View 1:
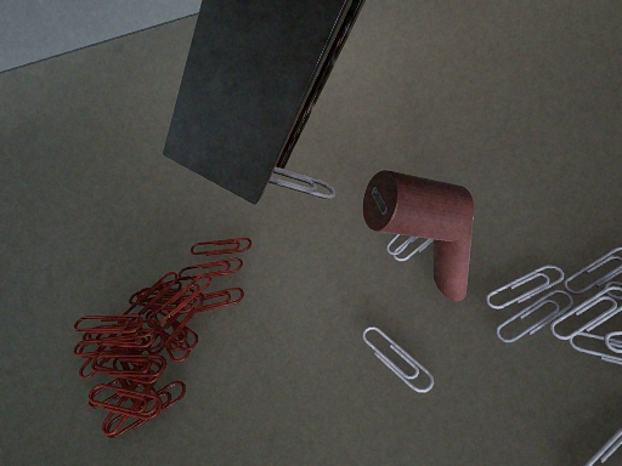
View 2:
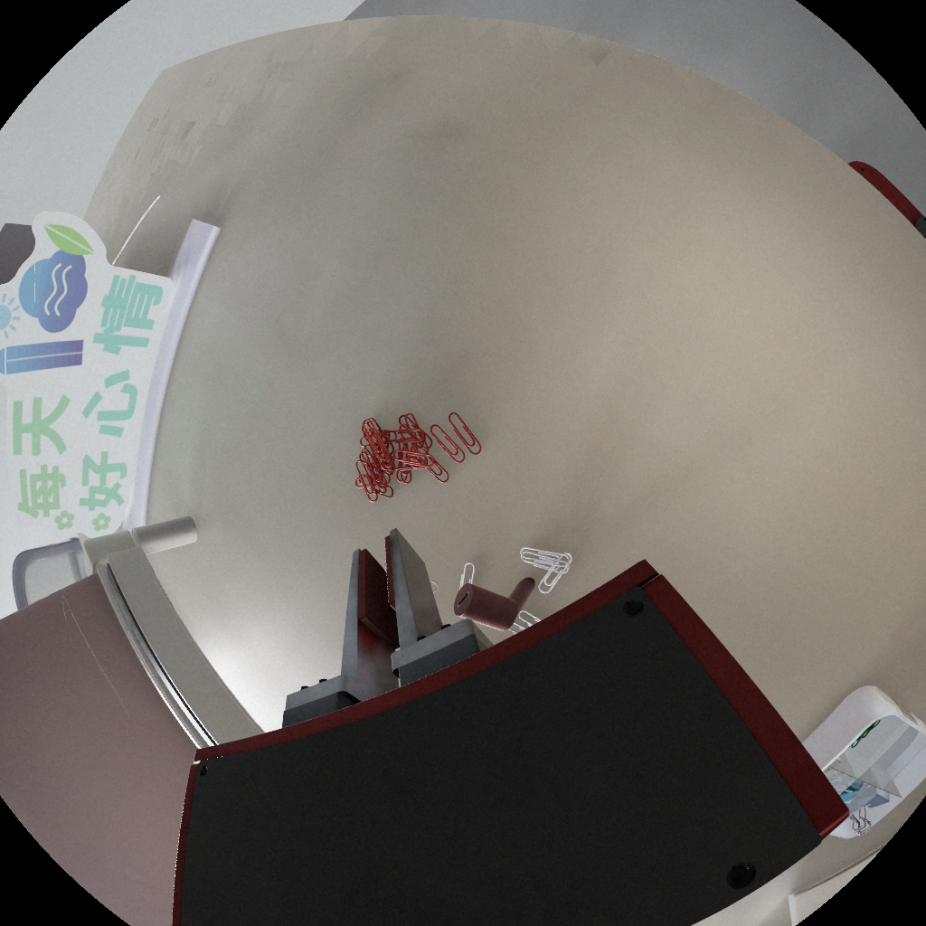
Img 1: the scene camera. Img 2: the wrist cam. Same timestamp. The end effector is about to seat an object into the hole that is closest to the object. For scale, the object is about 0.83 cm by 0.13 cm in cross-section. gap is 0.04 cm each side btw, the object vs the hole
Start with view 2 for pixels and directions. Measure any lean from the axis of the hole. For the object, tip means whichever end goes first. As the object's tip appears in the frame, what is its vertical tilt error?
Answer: Tip tilted down
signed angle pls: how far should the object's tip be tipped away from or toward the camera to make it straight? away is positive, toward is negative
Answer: -6°
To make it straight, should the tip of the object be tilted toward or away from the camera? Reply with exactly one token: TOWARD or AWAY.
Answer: TOWARD
